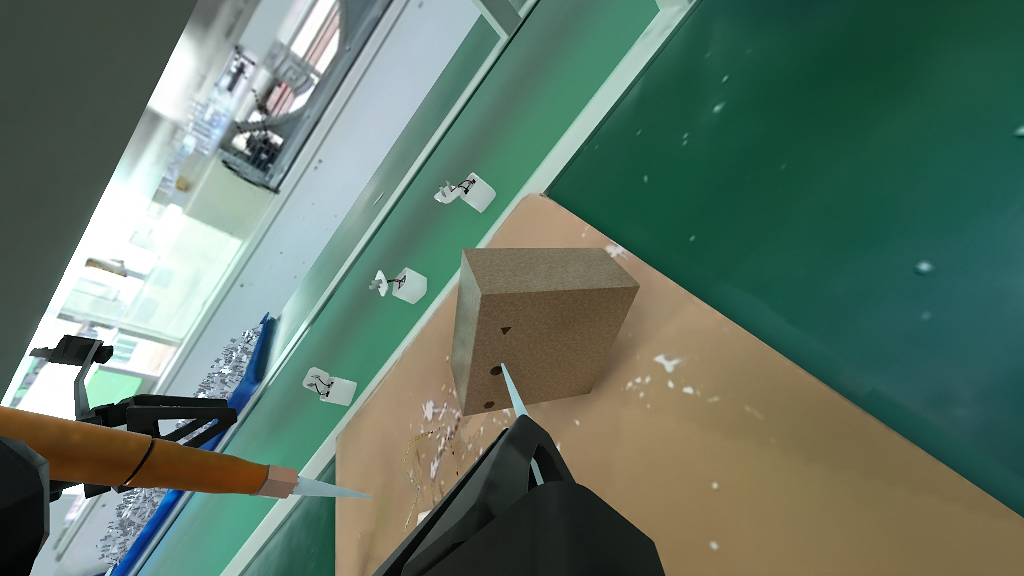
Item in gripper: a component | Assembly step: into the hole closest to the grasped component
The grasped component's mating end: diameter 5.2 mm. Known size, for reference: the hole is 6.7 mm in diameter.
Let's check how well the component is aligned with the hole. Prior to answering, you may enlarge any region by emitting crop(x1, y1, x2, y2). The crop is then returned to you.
crop(440, 310, 550, 420)
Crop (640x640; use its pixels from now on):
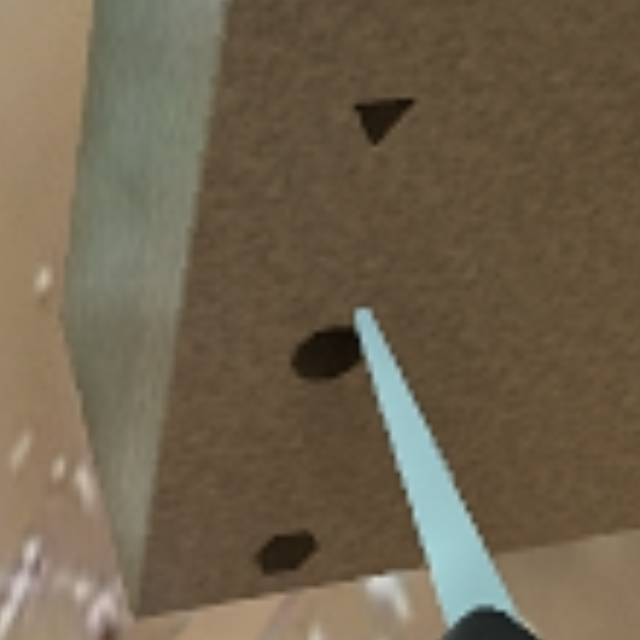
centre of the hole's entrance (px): [329, 354]
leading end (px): [362, 314]
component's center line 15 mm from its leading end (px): [420, 463]
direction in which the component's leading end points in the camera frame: [-0.31, -0.58, 0.75]
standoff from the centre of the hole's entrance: 3 mm
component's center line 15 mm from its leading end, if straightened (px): [420, 463]
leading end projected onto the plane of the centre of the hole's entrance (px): [351, 286]

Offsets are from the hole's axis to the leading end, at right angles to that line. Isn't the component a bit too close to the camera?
Yes

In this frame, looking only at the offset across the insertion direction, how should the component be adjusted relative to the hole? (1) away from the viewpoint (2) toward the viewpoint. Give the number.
1
